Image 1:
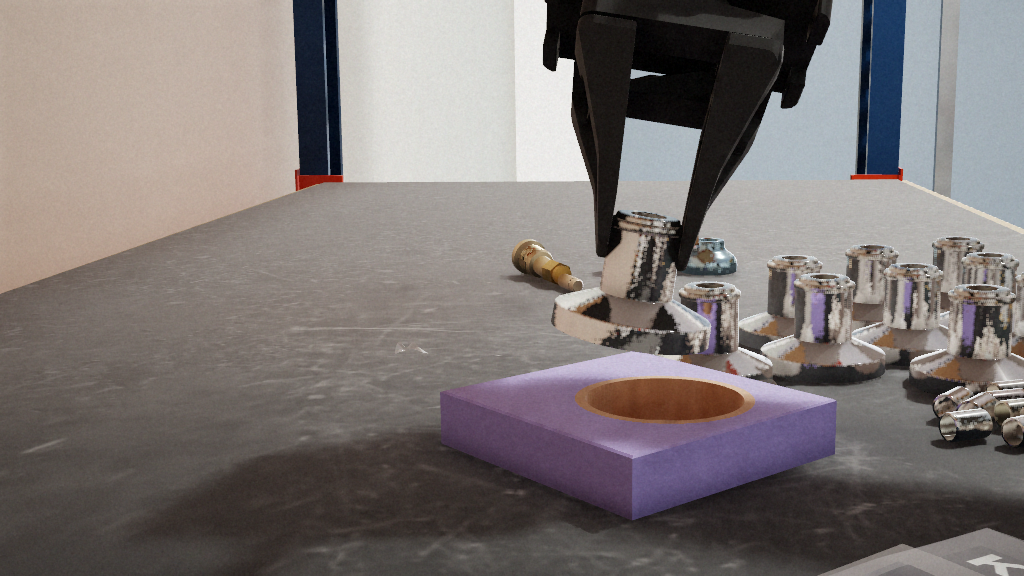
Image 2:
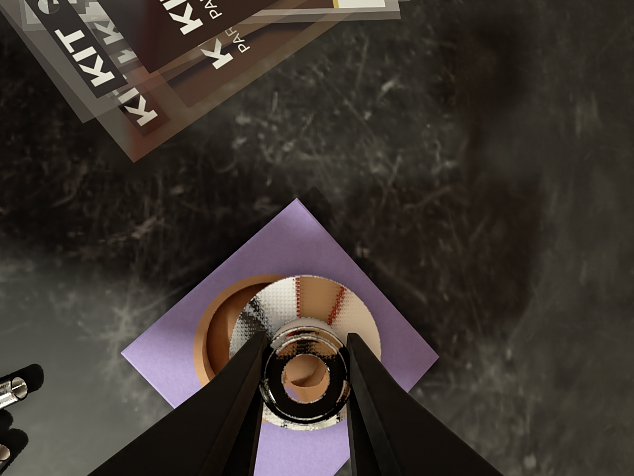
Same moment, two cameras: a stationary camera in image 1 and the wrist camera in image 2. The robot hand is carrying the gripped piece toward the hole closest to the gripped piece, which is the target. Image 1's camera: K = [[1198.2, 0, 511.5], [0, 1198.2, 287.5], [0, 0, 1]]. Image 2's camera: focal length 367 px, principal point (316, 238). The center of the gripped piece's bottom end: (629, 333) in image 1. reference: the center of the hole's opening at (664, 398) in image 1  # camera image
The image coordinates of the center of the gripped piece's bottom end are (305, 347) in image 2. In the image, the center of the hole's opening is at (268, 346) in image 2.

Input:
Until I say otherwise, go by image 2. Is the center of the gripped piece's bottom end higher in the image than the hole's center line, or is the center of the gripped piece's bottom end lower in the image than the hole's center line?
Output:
Higher
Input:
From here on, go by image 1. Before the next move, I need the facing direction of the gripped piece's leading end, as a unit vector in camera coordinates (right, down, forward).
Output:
[-0.15, 0.97, 0.19]
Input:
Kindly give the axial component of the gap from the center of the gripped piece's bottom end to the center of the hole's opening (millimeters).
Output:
24.9
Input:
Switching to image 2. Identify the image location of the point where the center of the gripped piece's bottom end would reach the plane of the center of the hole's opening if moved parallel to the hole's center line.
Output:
(297, 336)
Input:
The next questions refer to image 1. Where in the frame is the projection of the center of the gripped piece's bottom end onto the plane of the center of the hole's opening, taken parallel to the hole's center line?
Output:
(629, 400)
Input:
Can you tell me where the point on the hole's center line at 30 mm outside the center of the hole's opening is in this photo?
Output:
(664, 317)
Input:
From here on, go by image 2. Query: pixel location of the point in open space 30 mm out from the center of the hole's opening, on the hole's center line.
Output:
(273, 362)
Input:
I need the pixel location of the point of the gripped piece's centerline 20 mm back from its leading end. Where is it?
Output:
(305, 359)
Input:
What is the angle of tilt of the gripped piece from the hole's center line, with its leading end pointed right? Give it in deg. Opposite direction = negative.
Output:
9
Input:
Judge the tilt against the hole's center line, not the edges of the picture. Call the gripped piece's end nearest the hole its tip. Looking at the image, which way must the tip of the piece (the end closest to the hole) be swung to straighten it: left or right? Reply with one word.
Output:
left
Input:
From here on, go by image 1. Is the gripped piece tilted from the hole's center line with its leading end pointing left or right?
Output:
Left
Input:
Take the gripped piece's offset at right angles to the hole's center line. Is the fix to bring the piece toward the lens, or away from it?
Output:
Away from the lens, 4.4 mm.
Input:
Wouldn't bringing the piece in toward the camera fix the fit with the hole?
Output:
No
